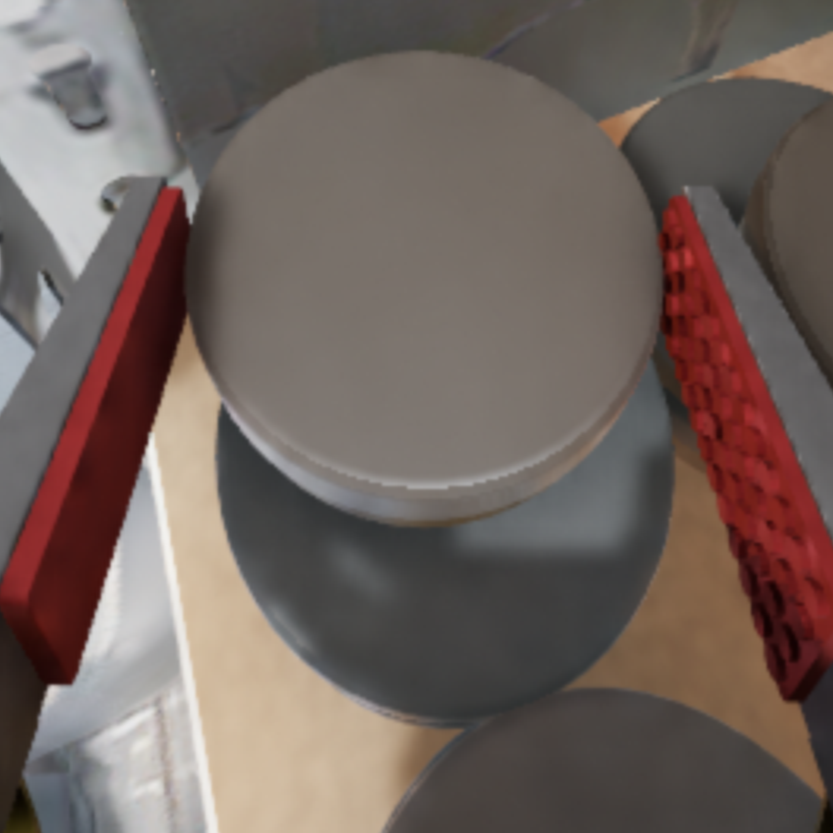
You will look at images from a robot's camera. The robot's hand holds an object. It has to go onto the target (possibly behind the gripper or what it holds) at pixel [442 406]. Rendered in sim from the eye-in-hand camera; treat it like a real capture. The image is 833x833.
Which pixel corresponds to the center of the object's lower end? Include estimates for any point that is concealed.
(421, 289)
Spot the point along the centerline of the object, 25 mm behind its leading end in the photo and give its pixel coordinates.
(423, 222)
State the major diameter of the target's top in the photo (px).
512 px
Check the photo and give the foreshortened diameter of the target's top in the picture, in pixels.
458 px
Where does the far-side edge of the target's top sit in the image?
(444, 204)
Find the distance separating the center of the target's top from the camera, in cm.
14.8 cm
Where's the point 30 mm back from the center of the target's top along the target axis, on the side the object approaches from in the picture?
(446, 337)
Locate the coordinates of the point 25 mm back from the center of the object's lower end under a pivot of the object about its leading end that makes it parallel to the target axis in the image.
(420, 222)
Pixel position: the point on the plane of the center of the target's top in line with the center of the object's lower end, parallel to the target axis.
(421, 294)
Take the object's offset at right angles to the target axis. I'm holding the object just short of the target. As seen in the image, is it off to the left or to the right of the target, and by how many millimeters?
To the left, 4.3 mm
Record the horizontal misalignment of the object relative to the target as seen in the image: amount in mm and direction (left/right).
4.3 mm left
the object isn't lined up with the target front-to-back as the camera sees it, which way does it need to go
forward, toward the camera
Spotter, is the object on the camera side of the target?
No
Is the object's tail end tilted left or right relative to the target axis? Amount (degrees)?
right, 1°
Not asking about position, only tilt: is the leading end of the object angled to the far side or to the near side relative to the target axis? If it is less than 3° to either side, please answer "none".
none
